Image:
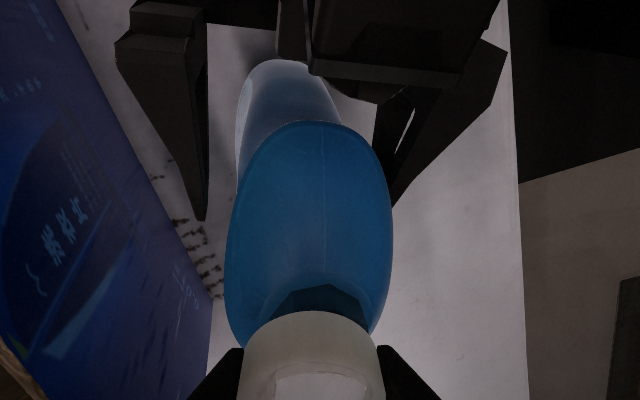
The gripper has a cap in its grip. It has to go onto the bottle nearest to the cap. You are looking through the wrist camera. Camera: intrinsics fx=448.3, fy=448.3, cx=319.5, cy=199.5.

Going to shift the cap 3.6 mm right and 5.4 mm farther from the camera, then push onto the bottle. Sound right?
Not yet. Tilt the cap's back end 6 deg right, pivoting on its leading end. Then make that move, and guide it straight on.
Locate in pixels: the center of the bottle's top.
x=322, y=351
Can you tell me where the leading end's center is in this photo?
x=310, y=363
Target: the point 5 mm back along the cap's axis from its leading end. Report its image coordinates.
x=310, y=380
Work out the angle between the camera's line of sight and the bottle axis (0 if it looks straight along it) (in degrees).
44 deg
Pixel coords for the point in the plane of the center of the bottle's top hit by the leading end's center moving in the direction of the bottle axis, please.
x=306, y=338
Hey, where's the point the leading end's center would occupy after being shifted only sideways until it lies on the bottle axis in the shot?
x=328, y=376
